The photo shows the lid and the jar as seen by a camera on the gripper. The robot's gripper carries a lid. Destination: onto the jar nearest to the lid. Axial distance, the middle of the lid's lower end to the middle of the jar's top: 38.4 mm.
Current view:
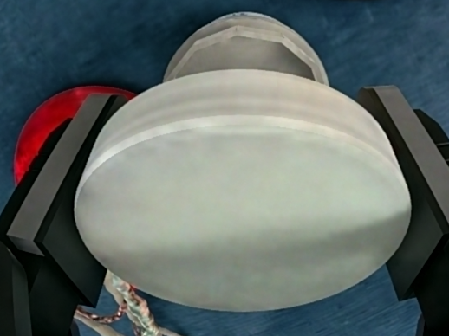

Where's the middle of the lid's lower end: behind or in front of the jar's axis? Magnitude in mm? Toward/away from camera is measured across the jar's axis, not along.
0.3 mm behind
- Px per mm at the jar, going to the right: 3.8
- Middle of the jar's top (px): (244, 117)
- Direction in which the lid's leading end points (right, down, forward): [-0.04, -0.60, 0.80]
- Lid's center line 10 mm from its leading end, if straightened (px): (242, 234)
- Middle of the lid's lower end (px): (242, 198)
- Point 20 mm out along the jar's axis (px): (244, 150)
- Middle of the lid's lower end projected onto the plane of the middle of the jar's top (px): (243, 118)
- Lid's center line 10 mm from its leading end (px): (243, 248)

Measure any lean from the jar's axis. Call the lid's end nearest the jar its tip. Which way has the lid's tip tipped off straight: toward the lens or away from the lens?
Toward the lens, by 18.5°.
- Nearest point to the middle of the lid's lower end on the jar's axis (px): (243, 197)
